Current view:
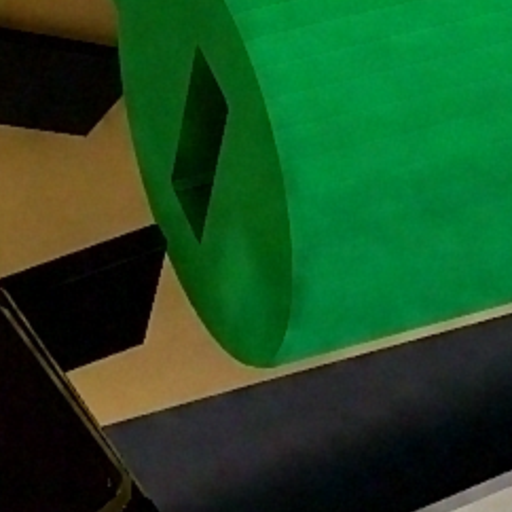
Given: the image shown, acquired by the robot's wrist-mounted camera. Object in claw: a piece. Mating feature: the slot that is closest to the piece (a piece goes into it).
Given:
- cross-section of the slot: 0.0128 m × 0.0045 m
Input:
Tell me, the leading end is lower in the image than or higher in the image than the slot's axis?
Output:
lower
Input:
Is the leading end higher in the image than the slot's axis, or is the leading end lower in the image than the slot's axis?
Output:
lower
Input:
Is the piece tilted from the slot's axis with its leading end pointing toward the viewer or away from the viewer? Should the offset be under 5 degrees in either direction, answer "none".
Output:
none
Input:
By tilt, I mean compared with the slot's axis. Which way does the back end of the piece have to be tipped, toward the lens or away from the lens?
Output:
Away from the lens
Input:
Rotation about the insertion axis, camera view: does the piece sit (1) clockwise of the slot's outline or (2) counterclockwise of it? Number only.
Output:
1
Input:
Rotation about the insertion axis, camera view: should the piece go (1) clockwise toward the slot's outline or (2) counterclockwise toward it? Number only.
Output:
2
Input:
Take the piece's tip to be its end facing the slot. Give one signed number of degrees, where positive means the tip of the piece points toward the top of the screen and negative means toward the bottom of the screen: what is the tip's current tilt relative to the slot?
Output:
5
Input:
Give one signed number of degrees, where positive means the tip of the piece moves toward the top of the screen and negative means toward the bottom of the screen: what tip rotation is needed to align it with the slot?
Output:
-5
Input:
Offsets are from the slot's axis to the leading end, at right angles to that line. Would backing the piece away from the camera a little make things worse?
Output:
No
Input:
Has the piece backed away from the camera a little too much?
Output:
No
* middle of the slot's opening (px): (198, 146)
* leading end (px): (150, 284)
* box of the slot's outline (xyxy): [170, 41, 229, 246]
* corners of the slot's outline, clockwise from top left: (197, 41), (229, 106), (199, 246), (170, 183)
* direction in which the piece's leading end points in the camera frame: [0.91, -0.27, 0.31]
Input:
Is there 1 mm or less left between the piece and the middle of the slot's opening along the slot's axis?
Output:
no
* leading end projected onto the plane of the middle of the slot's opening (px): (247, 259)
